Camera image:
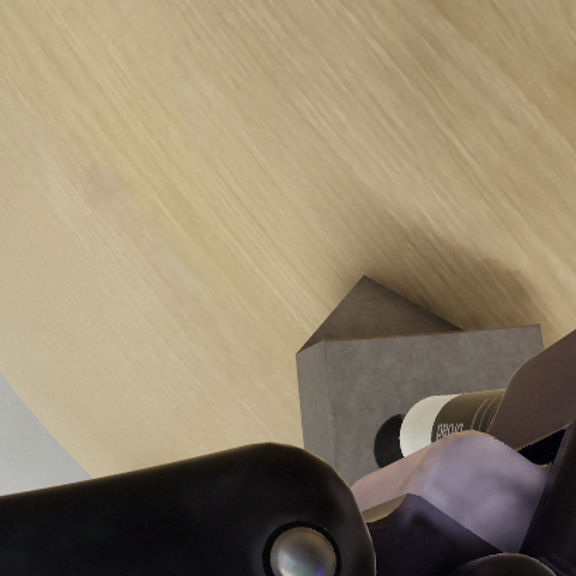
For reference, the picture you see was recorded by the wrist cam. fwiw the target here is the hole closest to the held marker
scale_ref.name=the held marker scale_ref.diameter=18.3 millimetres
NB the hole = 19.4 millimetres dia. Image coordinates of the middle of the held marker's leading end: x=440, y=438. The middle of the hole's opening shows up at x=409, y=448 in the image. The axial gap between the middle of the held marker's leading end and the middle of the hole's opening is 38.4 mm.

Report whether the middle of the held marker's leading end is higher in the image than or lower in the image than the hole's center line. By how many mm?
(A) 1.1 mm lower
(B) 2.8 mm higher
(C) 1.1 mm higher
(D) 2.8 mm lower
B

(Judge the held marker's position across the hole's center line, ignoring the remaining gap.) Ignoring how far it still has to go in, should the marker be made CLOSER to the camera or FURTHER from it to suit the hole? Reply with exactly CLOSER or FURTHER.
FURTHER

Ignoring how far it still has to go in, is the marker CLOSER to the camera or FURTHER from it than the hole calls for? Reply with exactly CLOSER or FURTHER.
CLOSER

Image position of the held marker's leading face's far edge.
x=479, y=439

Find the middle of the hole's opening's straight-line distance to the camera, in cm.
19.3 cm

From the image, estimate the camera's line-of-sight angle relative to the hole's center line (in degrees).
18.9°

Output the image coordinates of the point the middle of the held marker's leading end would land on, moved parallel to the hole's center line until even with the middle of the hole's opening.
x=386, y=436

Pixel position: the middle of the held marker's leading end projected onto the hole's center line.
x=467, y=452
